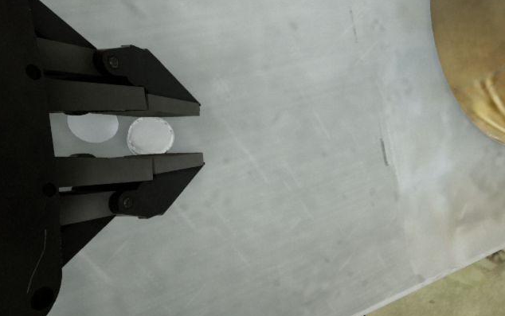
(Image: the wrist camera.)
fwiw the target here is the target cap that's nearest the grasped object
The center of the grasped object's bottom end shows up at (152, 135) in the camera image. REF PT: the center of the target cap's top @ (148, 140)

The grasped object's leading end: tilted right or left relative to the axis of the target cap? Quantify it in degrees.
Can't tell exactly from this view: somewhere between 31° left and 6° right. I'd look again from closer, or from another side.

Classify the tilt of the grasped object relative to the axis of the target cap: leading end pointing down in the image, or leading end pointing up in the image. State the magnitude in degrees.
Unclear from this view: probably between 30° up and 10° down. I'd look again from closer, or from another side.

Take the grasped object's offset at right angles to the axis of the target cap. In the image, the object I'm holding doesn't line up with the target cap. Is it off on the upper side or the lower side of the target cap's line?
upper

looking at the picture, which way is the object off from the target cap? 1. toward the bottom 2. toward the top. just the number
2
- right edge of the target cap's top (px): (170, 140)
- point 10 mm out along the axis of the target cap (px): (145, 141)
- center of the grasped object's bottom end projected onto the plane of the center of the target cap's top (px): (153, 135)
